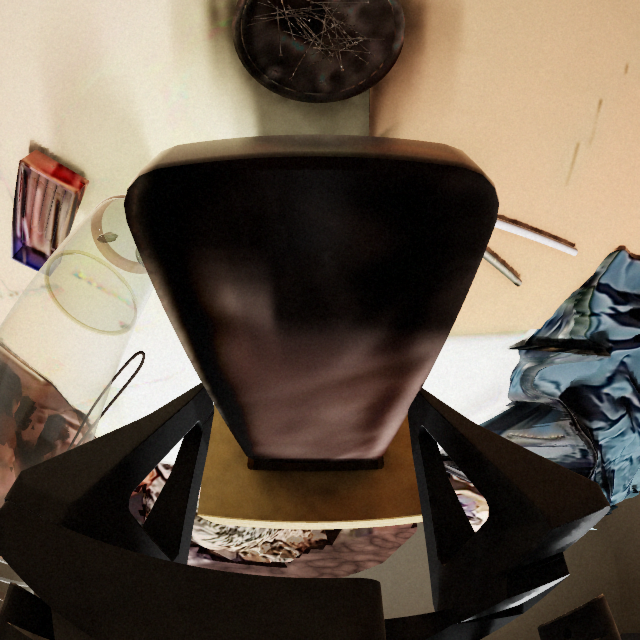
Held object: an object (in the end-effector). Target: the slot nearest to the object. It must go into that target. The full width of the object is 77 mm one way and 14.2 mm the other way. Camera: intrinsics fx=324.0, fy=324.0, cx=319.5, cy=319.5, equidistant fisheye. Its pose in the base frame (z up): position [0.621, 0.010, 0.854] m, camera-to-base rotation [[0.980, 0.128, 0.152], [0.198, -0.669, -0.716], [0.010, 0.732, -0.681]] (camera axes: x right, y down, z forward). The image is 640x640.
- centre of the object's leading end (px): (314, 453)
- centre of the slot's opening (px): (315, 457)
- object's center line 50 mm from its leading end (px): (313, 420)
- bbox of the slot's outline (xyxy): [246, 441, 384, 469]
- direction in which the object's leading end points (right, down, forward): [-0.01, 0.66, 0.75]
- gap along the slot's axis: 2 mm
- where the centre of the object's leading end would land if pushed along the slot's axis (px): (314, 454)
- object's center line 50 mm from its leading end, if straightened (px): (314, 417)

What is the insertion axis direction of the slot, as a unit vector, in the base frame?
[0.19, -0.98, 0.00]

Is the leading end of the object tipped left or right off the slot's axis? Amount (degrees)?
0 deg

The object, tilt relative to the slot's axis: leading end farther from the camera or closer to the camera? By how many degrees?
farther, 2 deg

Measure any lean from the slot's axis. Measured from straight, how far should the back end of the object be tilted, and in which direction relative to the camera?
2°, away from the camera

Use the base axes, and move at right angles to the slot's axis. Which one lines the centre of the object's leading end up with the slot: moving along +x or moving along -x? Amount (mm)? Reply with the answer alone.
+x, 1 mm

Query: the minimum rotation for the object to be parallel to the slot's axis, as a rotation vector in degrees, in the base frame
[-2, 0, 0]

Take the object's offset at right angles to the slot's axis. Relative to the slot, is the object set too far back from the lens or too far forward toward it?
Too far back from the lens, 2 mm.

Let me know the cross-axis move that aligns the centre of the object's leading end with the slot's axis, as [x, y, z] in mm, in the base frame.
[0.6, 0.1, 2.0]
